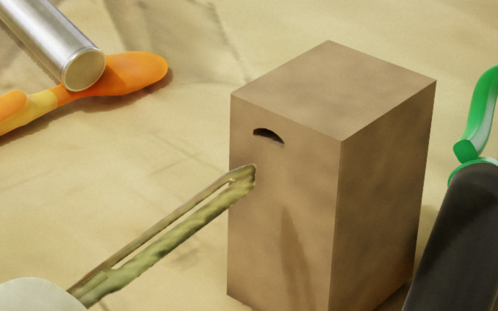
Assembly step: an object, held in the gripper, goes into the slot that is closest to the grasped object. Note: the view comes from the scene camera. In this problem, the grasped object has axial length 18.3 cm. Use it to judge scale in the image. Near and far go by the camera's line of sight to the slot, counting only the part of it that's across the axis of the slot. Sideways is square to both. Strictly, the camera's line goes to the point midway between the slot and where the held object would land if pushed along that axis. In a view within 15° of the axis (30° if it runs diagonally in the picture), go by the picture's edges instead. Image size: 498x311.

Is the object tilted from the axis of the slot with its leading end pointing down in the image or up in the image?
up
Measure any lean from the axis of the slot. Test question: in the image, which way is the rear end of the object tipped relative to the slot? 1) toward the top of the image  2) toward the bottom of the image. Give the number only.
2
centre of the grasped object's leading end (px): (254, 165)
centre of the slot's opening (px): (268, 135)
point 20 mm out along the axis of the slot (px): (219, 165)
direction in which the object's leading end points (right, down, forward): [0.59, -0.47, 0.65]
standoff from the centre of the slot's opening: 8.3 mm
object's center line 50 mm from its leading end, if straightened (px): (117, 249)
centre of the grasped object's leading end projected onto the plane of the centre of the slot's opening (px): (274, 152)
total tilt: 5 degrees
